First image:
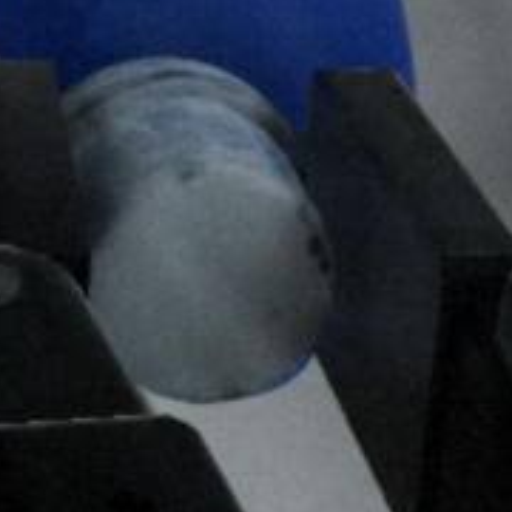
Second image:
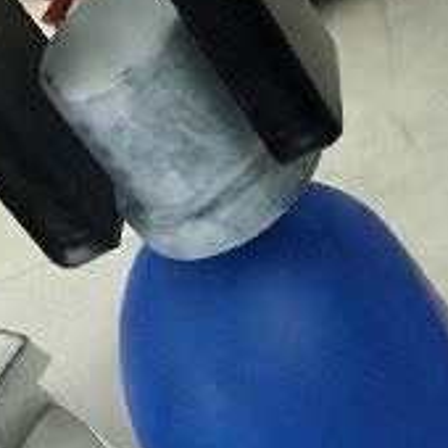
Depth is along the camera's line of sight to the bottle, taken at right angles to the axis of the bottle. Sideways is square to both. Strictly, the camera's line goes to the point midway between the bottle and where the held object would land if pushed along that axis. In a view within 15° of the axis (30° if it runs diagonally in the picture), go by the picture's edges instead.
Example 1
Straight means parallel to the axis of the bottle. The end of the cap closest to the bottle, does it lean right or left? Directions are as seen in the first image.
It leans left.

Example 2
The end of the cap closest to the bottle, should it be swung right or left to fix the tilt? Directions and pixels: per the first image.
It should be swung right.

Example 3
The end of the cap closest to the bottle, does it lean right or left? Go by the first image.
It leans left.

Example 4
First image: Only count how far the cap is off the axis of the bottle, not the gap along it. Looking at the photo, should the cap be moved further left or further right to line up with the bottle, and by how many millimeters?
Further right, 7.5 mm

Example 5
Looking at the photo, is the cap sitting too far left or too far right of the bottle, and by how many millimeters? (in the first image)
Too far left, 7.5 mm

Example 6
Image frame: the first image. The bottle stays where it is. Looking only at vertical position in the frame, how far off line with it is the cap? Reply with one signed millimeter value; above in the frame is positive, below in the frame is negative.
-3.1 mm

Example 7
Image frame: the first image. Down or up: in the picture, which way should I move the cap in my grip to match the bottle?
up

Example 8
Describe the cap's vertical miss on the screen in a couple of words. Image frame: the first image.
Too far down
